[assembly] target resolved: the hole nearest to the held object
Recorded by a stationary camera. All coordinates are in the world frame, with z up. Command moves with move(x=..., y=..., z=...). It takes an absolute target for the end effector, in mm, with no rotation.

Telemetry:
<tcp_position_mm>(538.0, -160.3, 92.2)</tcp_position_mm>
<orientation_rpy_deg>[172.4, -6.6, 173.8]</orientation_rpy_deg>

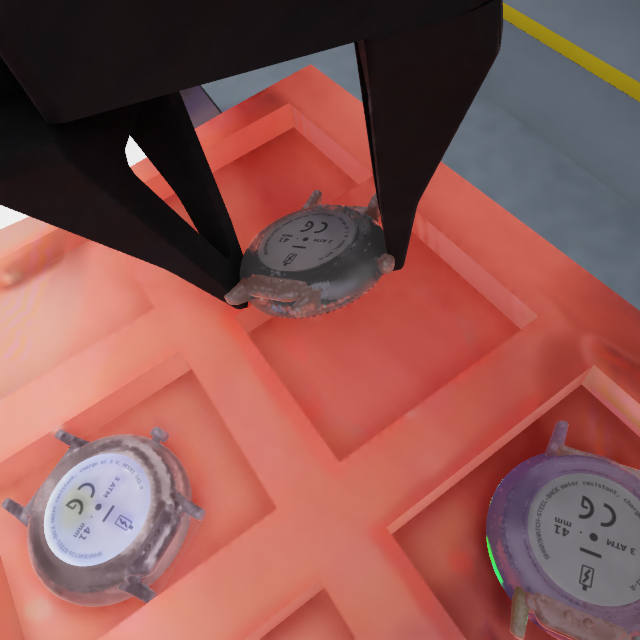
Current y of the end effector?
-160.3

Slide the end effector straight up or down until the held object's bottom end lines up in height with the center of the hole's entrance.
move(x=538.0, y=-160.3, z=81.9)
